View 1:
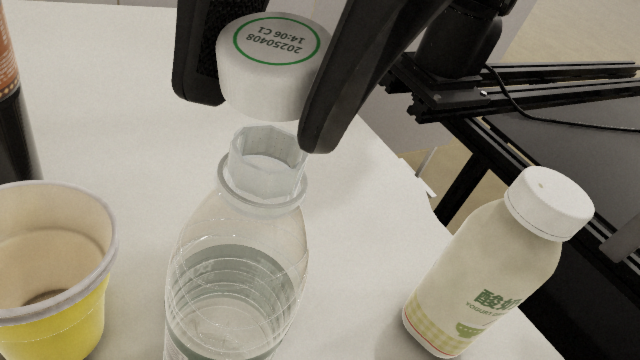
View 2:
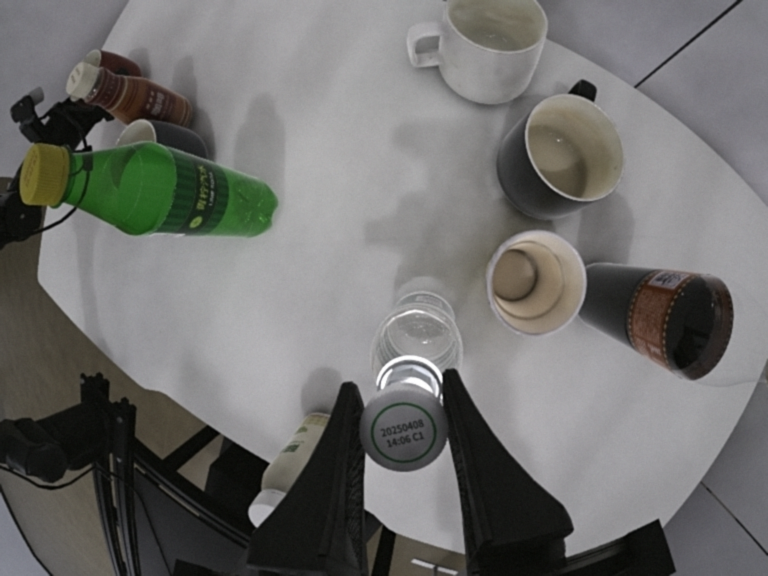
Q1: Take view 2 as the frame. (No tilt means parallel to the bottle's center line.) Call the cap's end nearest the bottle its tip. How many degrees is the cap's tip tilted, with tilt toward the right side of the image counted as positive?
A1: -2°
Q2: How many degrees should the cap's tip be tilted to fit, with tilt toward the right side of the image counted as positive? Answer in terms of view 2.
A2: 2°
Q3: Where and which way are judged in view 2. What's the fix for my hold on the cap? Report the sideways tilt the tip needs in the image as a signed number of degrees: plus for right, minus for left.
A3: 2°
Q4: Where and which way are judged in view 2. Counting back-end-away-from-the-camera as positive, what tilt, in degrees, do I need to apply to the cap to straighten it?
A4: 13 degrees
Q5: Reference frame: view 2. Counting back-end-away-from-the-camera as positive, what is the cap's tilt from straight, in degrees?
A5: -13 degrees
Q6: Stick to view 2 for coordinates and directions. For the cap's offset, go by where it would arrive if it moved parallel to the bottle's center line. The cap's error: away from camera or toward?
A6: Toward the camera.
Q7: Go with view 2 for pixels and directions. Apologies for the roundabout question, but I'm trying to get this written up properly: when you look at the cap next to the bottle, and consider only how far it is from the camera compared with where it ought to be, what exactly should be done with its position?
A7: Move it farther from the camera
